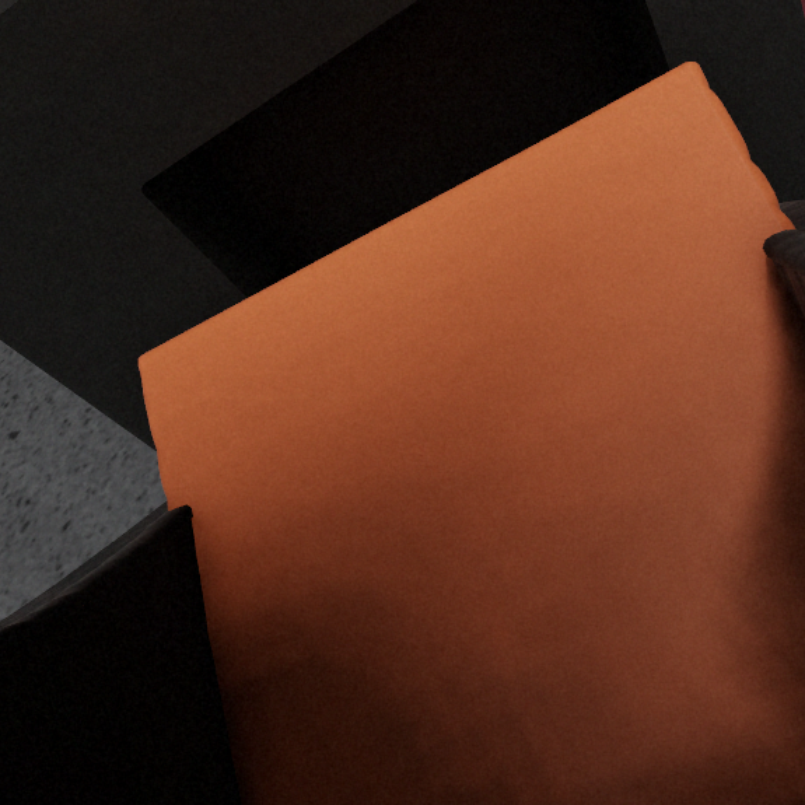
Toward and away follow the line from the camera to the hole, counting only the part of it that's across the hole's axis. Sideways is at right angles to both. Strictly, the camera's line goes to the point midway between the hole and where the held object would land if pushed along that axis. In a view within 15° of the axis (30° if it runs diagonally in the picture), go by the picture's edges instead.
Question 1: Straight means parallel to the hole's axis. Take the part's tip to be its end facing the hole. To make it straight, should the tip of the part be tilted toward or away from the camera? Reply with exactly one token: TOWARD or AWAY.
AWAY

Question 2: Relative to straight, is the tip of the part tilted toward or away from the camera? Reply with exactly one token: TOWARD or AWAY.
TOWARD

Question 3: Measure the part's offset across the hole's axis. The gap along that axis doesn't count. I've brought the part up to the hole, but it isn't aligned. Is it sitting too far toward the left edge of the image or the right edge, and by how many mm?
The left edge, 3.1 mm
